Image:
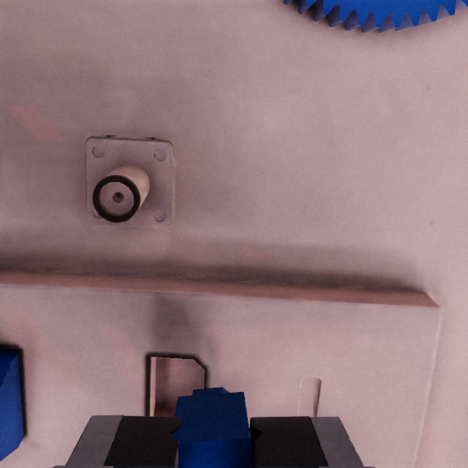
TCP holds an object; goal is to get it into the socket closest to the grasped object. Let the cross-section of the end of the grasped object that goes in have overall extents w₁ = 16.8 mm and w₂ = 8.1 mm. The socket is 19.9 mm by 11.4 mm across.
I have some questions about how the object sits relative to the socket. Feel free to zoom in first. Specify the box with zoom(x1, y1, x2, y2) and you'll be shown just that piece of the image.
zoom(60, 258, 270, 468)
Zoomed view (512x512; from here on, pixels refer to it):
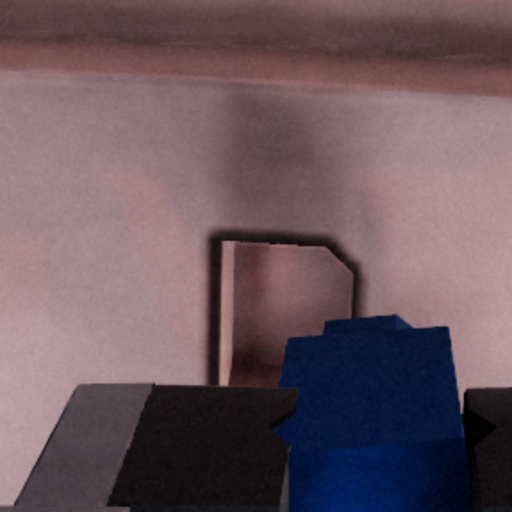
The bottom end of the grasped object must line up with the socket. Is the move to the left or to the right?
left
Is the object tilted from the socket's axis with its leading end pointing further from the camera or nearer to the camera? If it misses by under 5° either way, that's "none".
further
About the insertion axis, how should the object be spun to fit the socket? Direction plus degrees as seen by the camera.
CW 8.1°
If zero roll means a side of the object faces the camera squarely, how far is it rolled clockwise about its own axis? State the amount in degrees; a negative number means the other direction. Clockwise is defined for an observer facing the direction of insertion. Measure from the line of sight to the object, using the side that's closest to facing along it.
-5.7
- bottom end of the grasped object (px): (382, 415)
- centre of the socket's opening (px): (284, 347)
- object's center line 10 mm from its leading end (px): (381, 480)
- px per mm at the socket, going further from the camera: 10.0
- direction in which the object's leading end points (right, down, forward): [-0.03, -0.10, 0.99]
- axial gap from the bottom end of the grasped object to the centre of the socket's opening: 9.3 mm
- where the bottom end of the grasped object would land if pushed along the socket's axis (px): (383, 348)
